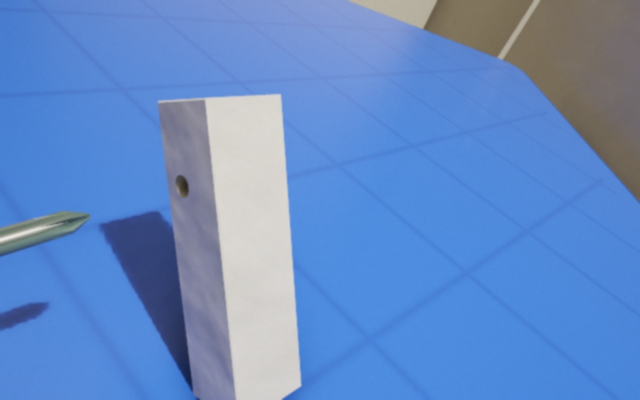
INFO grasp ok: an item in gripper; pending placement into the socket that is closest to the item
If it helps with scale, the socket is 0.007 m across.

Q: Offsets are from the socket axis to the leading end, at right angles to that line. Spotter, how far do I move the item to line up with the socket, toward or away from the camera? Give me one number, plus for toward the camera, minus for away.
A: -2 mm

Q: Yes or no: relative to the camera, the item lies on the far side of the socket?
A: No

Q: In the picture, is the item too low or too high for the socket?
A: It's too low in the picture.

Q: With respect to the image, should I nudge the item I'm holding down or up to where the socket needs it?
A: up

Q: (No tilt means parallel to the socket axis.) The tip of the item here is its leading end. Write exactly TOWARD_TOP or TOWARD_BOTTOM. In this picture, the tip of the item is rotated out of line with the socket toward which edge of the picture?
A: TOWARD_TOP

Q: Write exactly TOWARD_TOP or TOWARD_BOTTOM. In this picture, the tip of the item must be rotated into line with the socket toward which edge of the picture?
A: TOWARD_BOTTOM

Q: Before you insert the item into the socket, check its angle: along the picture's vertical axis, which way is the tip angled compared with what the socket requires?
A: Up

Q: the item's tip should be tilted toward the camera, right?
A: no
